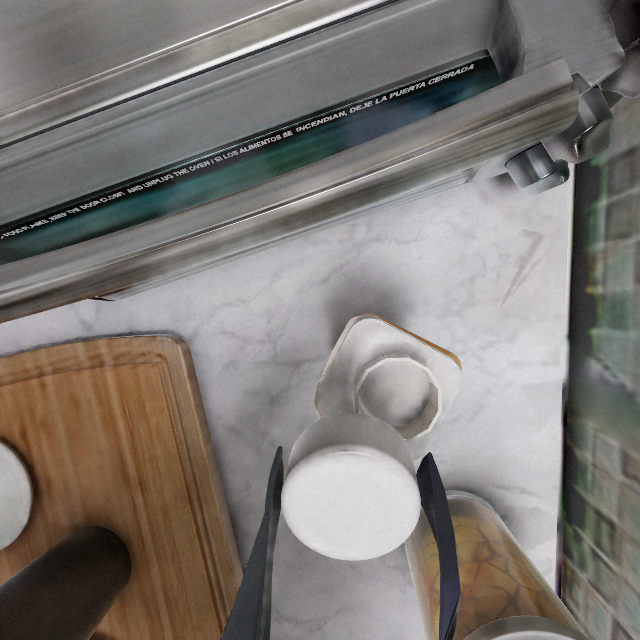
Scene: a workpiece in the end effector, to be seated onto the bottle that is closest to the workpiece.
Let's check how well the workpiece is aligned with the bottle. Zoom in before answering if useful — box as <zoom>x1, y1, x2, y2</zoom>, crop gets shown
<zoom>180, 240, 490, 550</zoom>
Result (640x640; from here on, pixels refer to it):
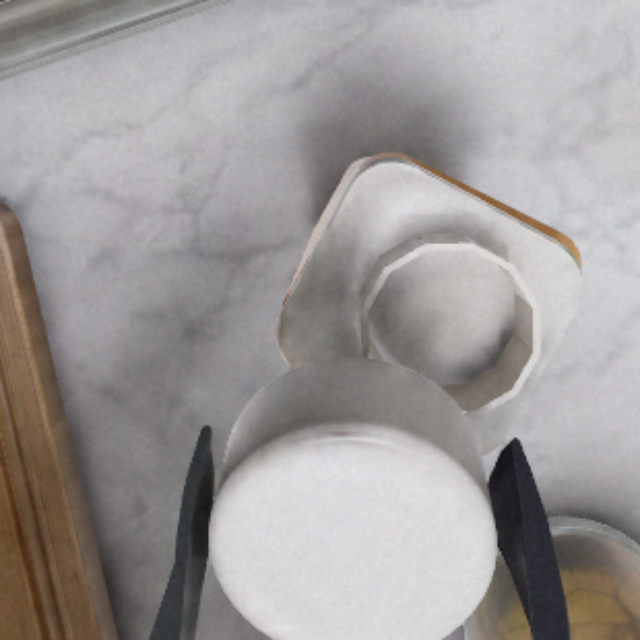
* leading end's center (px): (352, 464)
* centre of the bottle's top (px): (450, 332)
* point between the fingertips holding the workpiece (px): (352, 453)
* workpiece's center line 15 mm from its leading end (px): (352, 531)
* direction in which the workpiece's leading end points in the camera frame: [0.08, -0.30, 0.95]
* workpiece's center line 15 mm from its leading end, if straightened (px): (353, 506)
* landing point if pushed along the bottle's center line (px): (350, 401)
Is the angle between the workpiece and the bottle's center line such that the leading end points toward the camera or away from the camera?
toward
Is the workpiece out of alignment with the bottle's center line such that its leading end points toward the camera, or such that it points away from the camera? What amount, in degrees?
15° toward
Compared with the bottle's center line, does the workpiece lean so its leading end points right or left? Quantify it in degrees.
4° right
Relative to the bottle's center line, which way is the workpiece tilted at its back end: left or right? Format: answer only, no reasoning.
left
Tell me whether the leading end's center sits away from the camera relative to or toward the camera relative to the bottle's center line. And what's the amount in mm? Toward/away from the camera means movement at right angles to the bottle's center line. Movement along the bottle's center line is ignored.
9.4 mm away
